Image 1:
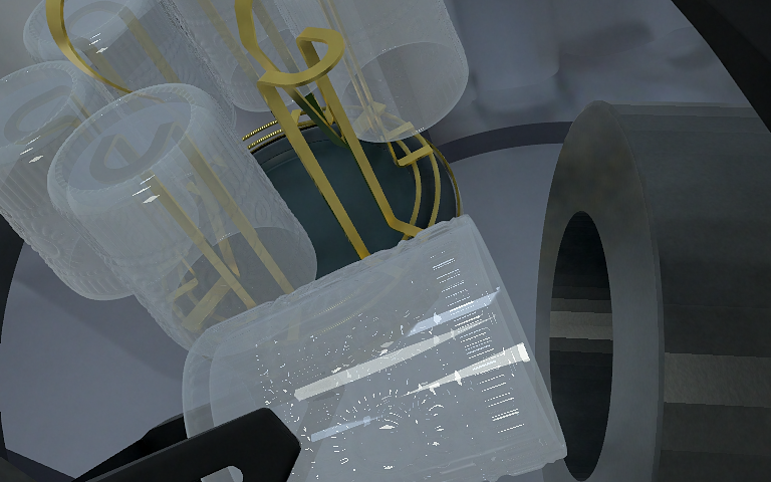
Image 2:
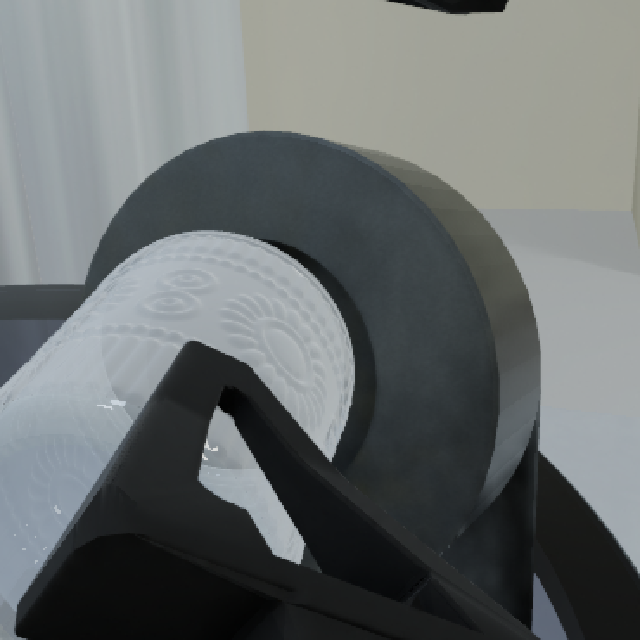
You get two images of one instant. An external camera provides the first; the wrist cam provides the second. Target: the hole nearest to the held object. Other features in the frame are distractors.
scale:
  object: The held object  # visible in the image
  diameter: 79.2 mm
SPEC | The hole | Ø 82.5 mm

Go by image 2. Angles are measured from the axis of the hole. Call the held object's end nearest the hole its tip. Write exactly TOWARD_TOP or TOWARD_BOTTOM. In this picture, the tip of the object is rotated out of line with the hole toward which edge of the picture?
TOWARD_TOP
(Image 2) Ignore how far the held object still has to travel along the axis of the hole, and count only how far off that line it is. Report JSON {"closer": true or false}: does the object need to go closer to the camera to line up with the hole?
{"closer": false}
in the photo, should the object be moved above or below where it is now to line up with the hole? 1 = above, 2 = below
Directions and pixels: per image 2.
2
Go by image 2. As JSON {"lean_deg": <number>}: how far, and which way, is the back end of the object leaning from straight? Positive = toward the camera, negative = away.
{"lean_deg": 12.5}
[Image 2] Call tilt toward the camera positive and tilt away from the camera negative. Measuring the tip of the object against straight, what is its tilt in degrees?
-12.5°
